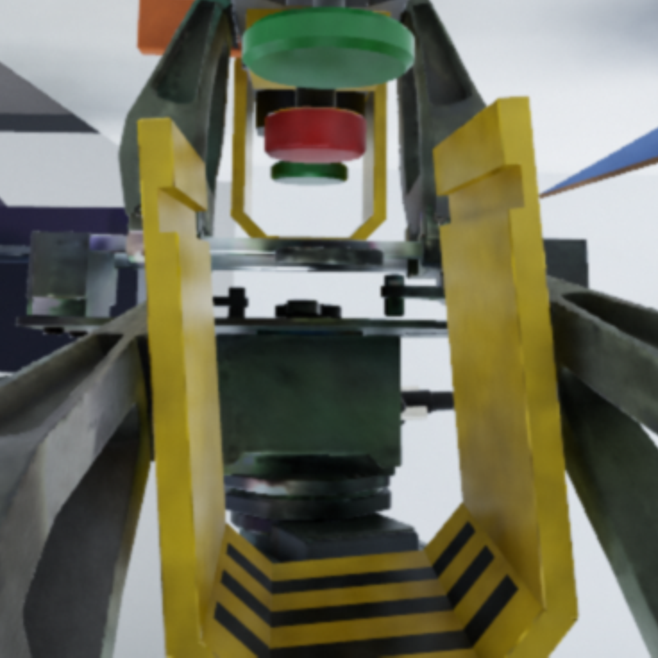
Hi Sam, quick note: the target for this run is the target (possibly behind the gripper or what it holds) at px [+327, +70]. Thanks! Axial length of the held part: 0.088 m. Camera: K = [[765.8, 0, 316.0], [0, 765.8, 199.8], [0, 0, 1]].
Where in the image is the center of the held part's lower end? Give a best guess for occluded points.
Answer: (326, 135)

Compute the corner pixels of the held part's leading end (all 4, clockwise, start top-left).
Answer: (136, 119), (530, 95), (455, 146), (181, 164)

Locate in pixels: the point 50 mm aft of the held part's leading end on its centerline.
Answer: (346, 416)

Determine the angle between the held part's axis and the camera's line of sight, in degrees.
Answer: 80°

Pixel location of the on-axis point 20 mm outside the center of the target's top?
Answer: (326, 176)

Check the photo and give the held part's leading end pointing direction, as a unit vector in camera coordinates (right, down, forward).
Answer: [-0.07, -0.99, 0.08]

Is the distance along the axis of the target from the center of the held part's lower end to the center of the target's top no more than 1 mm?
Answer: no

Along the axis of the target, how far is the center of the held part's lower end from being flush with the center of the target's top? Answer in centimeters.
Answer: 1.30 cm

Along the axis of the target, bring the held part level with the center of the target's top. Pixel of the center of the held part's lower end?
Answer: (327, 65)

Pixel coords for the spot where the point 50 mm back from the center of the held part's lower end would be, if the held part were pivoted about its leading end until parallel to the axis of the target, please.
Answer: (322, 417)

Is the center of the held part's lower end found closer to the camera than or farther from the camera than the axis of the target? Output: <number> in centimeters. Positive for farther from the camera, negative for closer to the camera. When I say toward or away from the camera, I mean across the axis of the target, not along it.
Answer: -0.32

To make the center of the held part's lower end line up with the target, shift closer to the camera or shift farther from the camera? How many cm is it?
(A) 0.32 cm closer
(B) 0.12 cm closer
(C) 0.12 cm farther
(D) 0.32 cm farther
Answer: D

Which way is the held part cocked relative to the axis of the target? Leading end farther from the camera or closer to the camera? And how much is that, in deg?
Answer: closer, 1°

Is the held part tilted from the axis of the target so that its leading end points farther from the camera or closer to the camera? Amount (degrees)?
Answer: closer, 1°

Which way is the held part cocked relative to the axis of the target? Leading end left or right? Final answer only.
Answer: left

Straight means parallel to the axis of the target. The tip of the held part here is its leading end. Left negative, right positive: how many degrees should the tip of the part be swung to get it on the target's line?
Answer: 5°
